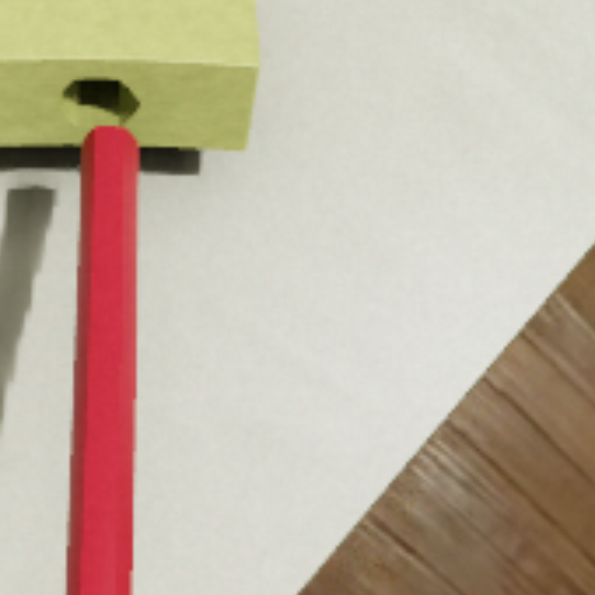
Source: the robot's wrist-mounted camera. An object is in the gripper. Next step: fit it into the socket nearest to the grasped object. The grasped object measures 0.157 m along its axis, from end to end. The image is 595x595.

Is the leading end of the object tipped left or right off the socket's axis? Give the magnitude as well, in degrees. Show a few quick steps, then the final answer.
Leading end at (110, 141)
50 mm back along its center line: (104, 405)
If it were straight, that would be at (104, 409)
The difference has a component of 0.1 px left
At about 7.37 px/mm, that's 0.1 / 7.37 = 0.0 mm
Its tail end leans asin(0.0 / 50) = 0° that way
So: 0°
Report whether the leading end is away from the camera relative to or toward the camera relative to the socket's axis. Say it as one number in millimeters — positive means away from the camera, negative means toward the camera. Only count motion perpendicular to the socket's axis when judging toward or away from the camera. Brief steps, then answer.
Leading end at (110, 141), socket at (97, 103)
Gap along the axis ≈ 10.2 mm
Pushed straight in, it lands at (111, 97)
Its miss has a component of 6.6 px toward the camera
Scale that way ≈ 3.88 px/mm
Offset = 6.6 / 3.88 = 1.7 mm
So: -1.7
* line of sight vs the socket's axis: 47°
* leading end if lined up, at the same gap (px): (96, 148)
